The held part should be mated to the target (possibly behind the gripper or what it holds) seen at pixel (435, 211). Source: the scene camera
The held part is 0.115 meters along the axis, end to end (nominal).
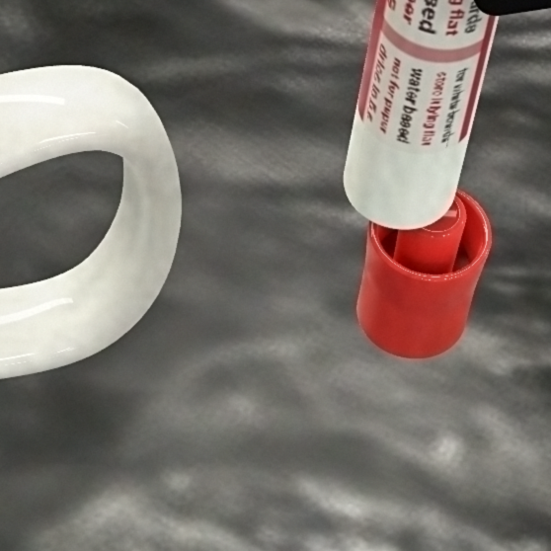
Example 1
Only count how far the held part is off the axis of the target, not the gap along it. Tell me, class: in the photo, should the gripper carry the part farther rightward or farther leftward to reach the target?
It should carry it farther rightward.
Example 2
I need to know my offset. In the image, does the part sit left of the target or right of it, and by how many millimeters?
Left of it, 6.1 mm
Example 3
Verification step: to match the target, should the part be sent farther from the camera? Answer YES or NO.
NO
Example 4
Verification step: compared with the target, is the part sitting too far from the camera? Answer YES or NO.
YES
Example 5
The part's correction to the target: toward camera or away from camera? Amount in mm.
Toward camera, 1.4 mm.
